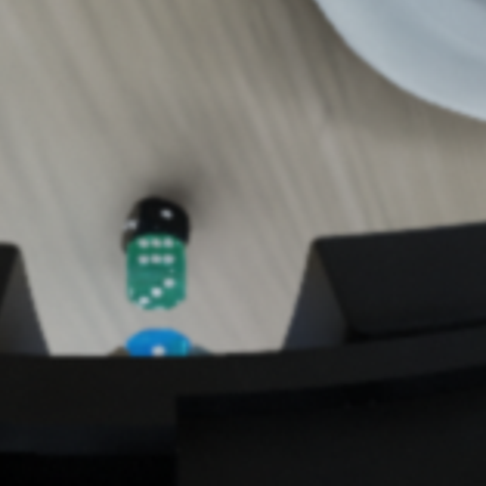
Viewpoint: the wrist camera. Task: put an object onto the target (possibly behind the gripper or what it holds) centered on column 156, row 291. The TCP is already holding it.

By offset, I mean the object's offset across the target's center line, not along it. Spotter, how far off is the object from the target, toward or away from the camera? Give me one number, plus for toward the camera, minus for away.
-3.4 mm
